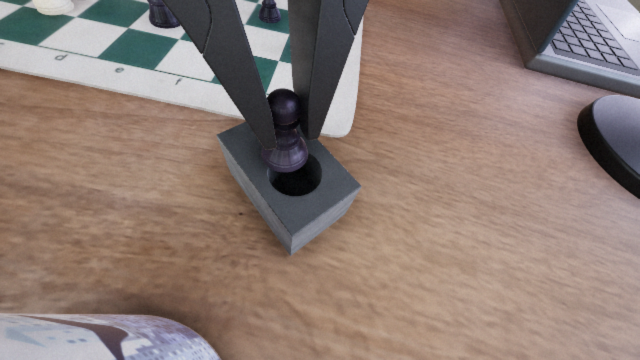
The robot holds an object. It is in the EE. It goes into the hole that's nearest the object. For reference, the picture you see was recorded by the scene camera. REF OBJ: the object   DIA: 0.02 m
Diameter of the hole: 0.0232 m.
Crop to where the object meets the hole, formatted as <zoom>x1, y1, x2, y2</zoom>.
<zoom>220, 90, 370, 240</zoom>
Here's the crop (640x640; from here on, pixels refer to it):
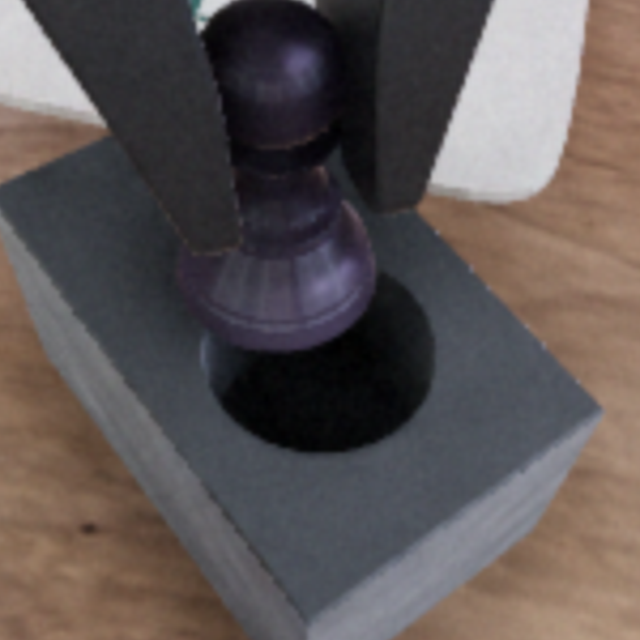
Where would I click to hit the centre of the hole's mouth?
(321, 347)
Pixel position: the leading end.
(277, 272)
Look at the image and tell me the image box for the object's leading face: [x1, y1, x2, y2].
[177, 198, 375, 353]
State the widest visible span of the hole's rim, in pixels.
235 px
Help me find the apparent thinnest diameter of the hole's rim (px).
199 px
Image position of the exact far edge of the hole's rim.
(323, 253)
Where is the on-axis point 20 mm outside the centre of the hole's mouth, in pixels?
(330, 220)
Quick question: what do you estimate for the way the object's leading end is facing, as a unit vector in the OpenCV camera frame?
[-0.10, 0.53, 0.84]
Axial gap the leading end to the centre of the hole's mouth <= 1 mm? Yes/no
Yes
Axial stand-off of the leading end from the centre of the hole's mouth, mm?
0.8 mm
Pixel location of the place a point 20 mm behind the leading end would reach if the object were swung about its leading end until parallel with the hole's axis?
(278, 133)
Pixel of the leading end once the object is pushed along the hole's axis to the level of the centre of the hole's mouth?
(277, 276)
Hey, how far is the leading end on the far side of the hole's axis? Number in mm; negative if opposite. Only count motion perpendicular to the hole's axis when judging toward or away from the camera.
8.4
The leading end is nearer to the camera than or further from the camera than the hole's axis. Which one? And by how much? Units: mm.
Further, 8.4 mm
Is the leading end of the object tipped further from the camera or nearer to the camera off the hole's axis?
Nearer
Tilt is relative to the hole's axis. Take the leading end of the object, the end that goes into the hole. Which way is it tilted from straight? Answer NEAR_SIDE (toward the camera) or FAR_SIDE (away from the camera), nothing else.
NEAR_SIDE
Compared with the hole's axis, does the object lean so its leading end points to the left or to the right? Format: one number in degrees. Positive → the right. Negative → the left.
1.4
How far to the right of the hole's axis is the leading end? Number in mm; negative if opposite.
-4.6
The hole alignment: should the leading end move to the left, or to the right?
Right
